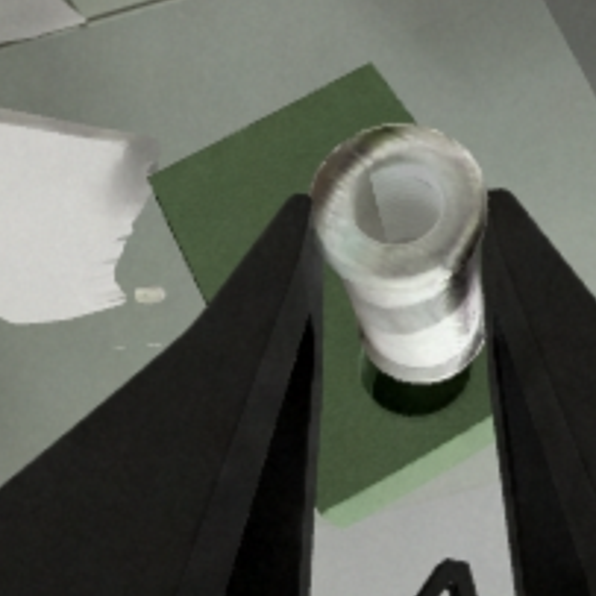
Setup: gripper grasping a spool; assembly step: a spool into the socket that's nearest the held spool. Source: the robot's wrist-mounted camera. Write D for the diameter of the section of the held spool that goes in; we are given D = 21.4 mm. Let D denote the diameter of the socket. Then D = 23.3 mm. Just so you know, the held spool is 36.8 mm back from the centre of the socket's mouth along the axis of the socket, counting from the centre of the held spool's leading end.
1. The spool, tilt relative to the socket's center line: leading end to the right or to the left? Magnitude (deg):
0°
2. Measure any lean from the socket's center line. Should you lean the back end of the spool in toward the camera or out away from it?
away
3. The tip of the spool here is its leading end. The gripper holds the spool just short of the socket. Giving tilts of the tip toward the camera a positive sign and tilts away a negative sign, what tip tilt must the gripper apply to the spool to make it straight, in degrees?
+4°
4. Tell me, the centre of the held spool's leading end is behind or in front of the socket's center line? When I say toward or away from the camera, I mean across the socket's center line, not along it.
In front
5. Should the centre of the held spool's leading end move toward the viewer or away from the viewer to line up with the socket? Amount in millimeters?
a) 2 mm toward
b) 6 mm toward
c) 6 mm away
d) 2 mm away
c
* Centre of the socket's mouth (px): (414, 363)
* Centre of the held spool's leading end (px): (422, 322)
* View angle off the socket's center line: 18°
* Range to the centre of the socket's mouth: 18.7 cm
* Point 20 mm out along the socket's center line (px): (404, 331)
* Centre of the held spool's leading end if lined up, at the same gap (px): (393, 298)
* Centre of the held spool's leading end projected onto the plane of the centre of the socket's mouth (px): (438, 382)
